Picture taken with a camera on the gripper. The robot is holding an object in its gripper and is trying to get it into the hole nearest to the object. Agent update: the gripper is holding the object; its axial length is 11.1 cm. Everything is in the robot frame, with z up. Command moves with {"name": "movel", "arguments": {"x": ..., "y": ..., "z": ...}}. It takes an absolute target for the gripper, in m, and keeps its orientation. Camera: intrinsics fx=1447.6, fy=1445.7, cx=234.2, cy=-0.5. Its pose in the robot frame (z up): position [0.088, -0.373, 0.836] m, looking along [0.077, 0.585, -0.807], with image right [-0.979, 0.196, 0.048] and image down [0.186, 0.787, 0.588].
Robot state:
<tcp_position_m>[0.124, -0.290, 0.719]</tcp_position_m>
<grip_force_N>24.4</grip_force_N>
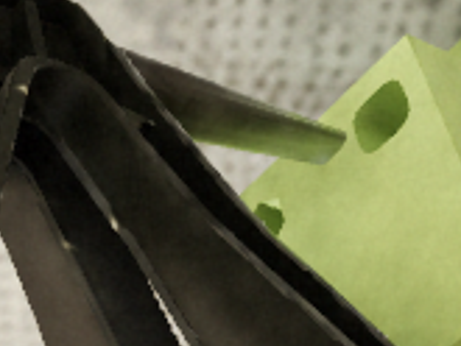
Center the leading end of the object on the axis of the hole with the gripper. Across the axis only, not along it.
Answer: {"name": "movel", "arguments": {"x": 0.119, "y": -0.294, "z": 0.718}}
